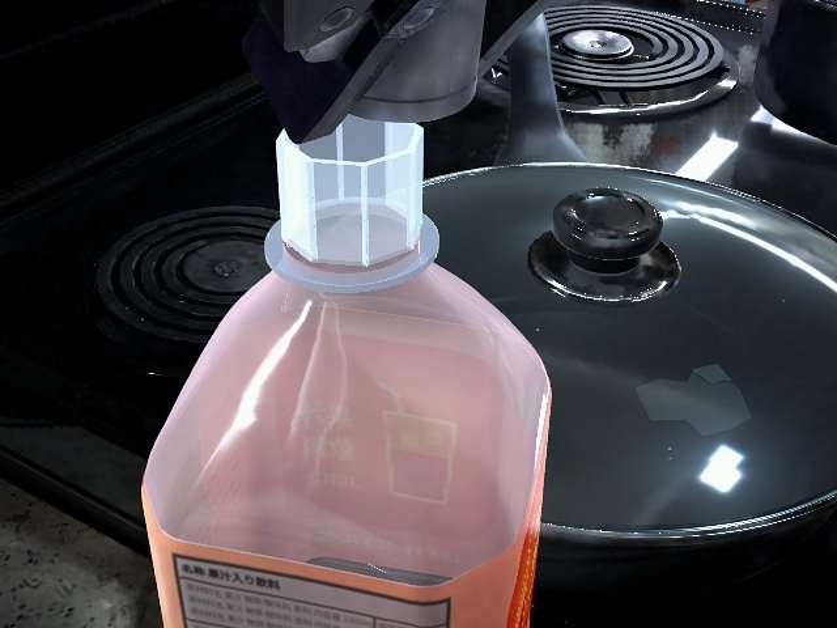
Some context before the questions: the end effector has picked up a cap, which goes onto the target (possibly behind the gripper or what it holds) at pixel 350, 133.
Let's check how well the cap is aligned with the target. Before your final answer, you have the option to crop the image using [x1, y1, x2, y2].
[120, 0, 540, 420]
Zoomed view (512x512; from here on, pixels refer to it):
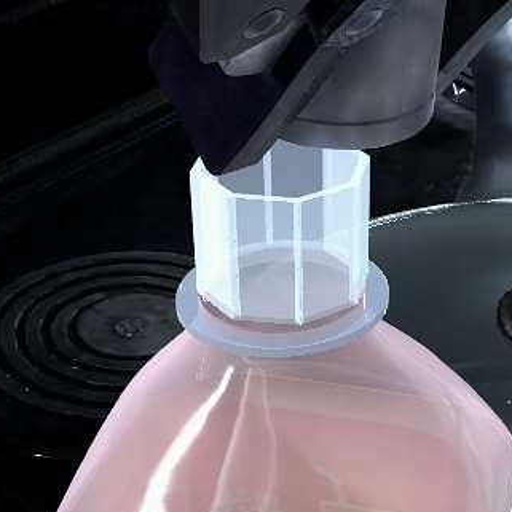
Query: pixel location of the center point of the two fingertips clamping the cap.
(290, 84)
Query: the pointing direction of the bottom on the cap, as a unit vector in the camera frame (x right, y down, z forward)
[-0.12, 0.76, 0.64]
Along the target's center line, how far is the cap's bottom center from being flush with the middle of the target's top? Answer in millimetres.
6.0 mm
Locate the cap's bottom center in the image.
(329, 99)
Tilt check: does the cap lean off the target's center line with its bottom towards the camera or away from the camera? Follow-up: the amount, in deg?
Away, 6°
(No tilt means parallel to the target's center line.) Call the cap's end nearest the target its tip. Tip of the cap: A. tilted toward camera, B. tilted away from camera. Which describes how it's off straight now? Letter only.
B
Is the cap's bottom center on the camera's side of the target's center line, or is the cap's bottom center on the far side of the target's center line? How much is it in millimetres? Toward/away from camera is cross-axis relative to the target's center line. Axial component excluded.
Far side, 9.3 mm
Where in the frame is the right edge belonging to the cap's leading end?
(434, 108)
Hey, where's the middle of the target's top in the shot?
(281, 162)
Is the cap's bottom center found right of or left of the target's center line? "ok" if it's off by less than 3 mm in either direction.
Right
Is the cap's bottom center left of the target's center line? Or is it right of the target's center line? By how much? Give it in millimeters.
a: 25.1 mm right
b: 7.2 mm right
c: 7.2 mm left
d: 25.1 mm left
b
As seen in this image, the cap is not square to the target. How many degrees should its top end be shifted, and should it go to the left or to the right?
6 degrees, to the left
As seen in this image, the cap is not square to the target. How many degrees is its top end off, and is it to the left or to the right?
6 degrees, to the right
